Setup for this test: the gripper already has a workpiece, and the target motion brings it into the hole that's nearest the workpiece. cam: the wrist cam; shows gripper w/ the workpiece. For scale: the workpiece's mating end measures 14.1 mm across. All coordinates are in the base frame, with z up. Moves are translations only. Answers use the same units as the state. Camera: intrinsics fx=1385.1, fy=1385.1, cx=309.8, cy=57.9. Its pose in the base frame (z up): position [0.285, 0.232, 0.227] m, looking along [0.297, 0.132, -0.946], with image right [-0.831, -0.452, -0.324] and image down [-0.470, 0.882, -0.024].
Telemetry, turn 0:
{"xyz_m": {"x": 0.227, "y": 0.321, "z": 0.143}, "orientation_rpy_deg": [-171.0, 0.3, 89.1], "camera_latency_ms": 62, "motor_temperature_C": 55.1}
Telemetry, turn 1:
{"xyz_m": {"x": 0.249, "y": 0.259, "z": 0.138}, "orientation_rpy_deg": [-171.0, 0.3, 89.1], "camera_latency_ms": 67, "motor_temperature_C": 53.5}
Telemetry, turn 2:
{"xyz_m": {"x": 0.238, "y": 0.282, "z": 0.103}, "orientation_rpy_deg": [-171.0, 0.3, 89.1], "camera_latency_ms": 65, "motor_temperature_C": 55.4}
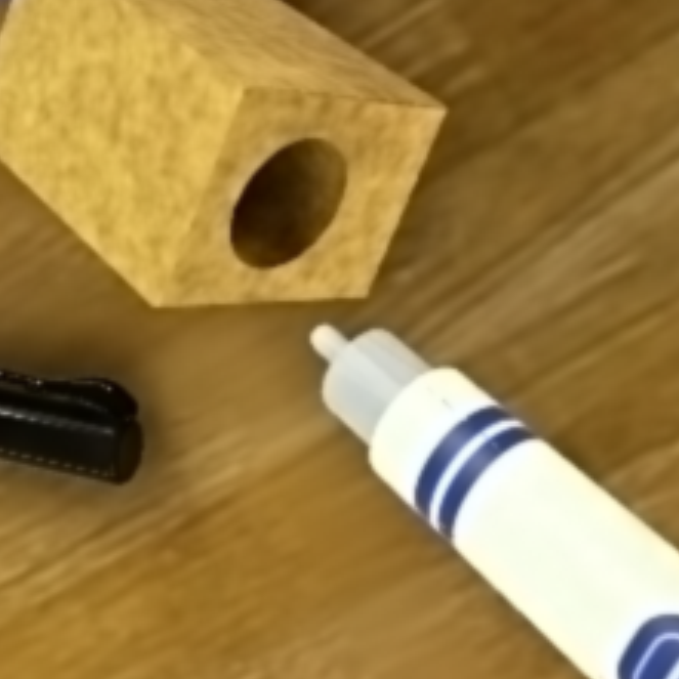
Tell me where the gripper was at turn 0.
{"x": 0.227, "y": 0.321, "z": 0.143}

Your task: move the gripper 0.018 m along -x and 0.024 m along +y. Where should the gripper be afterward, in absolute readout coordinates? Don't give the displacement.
{"x": 0.220, "y": 0.306, "z": 0.103}
